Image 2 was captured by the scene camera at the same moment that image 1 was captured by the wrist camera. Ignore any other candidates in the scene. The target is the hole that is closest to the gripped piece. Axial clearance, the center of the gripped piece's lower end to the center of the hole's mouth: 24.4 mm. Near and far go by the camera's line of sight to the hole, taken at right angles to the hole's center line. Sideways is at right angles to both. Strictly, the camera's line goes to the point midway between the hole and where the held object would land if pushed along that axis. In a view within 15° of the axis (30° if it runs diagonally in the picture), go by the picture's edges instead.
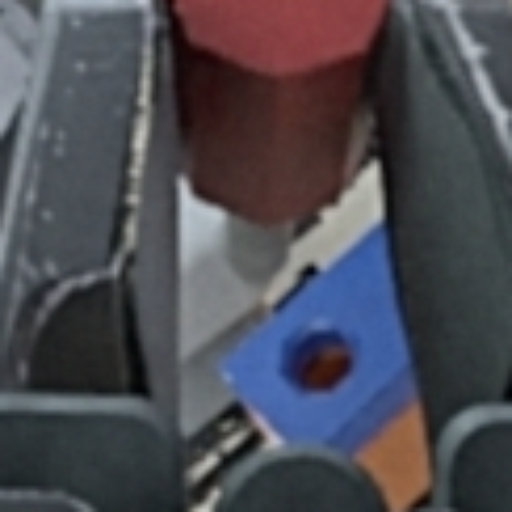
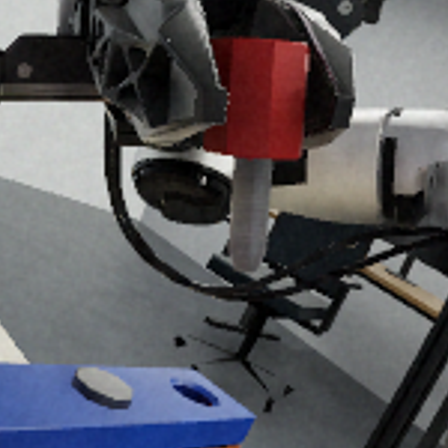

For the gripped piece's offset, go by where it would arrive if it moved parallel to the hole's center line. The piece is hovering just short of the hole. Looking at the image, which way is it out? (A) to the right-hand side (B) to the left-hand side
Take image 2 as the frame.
B
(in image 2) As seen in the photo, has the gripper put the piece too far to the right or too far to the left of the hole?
It has put it too far to the left.
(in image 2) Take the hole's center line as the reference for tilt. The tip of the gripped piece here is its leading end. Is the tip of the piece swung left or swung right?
It's swung right.
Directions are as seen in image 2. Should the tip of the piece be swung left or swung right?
It should be swung left.
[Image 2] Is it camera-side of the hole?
No.
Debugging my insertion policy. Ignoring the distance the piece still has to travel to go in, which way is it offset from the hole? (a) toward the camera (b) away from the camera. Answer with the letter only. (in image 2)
b
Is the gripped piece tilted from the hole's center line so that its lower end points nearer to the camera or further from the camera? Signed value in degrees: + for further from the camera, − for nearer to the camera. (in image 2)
5.5
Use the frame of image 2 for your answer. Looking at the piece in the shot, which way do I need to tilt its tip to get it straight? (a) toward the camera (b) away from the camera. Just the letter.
a
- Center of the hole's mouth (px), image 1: (319, 356)
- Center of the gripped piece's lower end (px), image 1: (255, 270)
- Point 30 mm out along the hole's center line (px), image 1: (234, 212)
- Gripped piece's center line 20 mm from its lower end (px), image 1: (264, 155)
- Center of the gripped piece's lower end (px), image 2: (245, 270)
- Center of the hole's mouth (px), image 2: (194, 392)
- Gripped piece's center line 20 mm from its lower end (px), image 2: (253, 163)
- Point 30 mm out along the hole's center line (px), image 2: (265, 249)
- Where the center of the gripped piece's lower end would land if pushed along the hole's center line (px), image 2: (189, 383)
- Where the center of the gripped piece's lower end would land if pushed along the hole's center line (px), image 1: (323, 384)
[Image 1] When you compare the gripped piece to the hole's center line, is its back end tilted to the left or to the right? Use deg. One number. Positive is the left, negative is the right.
-18.5
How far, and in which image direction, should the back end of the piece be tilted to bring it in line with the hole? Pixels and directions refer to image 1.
18.5° to the left
